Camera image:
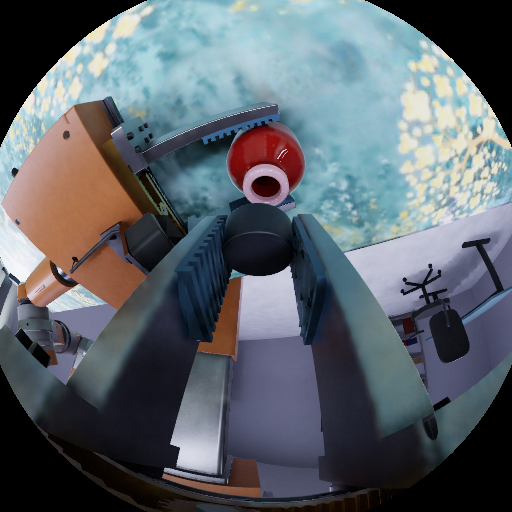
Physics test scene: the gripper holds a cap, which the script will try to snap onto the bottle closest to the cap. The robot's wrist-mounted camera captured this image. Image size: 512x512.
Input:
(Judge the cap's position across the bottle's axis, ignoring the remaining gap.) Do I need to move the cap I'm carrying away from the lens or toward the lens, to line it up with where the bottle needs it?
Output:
I need to move it toward the lens.
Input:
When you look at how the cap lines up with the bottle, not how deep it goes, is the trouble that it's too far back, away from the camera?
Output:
Yes
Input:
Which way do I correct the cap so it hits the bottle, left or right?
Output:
right
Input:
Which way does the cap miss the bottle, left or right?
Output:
left
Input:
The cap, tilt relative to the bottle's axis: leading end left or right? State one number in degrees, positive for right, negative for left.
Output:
0.0
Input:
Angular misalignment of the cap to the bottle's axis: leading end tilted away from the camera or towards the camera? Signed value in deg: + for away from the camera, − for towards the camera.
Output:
1.1
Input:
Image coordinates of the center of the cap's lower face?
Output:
[258, 229]
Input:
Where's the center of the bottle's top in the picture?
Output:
[265, 190]
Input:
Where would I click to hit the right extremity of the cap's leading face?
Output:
[291, 230]
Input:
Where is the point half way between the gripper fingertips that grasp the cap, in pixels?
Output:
[259, 242]
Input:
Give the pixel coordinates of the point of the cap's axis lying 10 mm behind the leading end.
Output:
[257, 249]
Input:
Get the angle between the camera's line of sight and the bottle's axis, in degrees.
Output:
33.1
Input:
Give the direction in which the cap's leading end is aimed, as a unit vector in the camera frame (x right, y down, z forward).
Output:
[0.04, -0.78, 0.62]
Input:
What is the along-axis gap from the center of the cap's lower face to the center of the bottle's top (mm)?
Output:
23.6
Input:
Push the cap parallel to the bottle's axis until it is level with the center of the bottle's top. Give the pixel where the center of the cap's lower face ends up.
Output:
[260, 194]
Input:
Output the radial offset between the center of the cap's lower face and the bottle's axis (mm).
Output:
3.8
